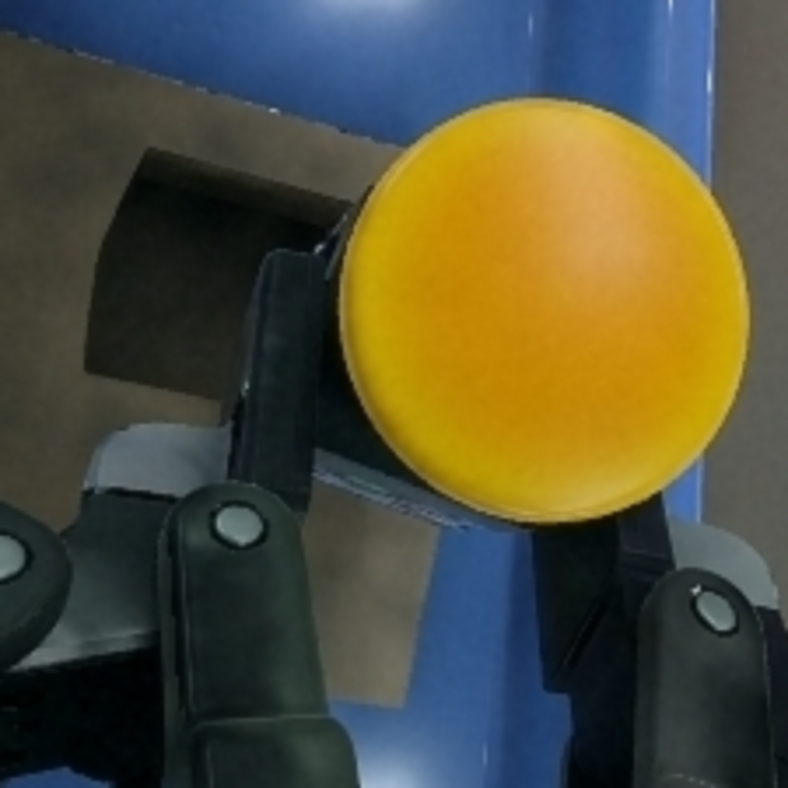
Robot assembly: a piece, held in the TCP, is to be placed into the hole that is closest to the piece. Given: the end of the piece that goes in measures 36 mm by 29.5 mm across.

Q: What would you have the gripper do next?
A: Swing the piece's tail end 6° to the right and 5° toward the bottom of the picture, pivoting on its leading end. Twist it 10° anticlockwise, as seen from its tail end. Move the piece 0.015 m to the left and 0.016 m toward the top of the picture. Then slide it straight in.

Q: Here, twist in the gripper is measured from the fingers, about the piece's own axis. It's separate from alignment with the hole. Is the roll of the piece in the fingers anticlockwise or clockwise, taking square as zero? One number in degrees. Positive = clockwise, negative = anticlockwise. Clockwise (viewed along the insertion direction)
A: +10

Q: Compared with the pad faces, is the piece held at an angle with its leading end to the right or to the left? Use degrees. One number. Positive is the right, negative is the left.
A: +1

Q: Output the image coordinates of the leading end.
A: [383, 390]

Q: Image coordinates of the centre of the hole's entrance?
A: [235, 285]

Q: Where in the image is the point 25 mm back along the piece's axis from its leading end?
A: [425, 368]

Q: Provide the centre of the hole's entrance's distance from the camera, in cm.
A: 22.6 cm

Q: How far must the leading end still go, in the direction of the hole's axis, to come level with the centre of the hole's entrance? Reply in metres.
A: Unclear when looking along the axis: about 0.019 to 0.042 m. A side view would help.

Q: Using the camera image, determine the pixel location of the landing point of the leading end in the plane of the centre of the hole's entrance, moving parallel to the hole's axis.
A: [328, 394]
